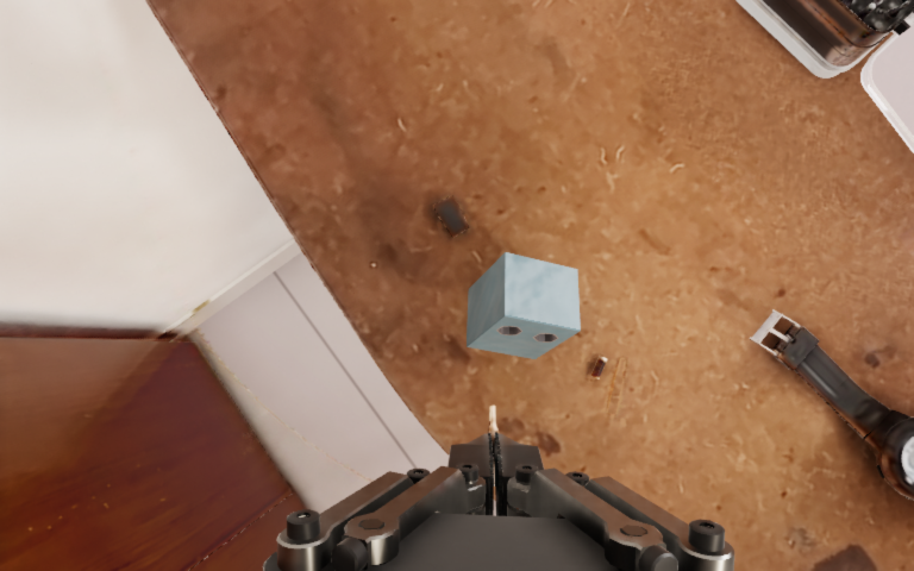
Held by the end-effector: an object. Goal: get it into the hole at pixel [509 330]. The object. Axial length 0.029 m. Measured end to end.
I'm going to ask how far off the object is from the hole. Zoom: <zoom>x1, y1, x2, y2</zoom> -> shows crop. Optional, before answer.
<zoom>390, 280, 590, 480</zoom>
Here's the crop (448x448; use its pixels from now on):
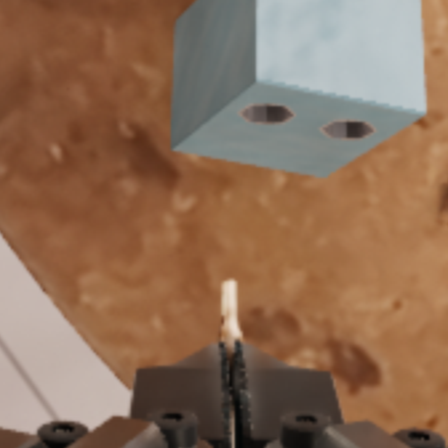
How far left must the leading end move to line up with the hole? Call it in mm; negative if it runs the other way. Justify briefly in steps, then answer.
Leading end at (229, 282), hole at (266, 114)
Gap along the axis ≈ 30.0 mm
Pushed straight in, it lands at (232, 117)
Its miss has a component of 33.9 px left
Scale that way ≈ 5.65 px/mm
Offset = 33.9 / 5.65 = 6.0 mm
=> -6.0
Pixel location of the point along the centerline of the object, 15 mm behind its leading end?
(229, 371)
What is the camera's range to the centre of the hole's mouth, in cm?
25.1 cm
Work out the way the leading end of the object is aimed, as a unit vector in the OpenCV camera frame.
[0.03, -0.91, 0.42]
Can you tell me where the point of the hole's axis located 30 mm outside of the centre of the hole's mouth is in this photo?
(265, 279)
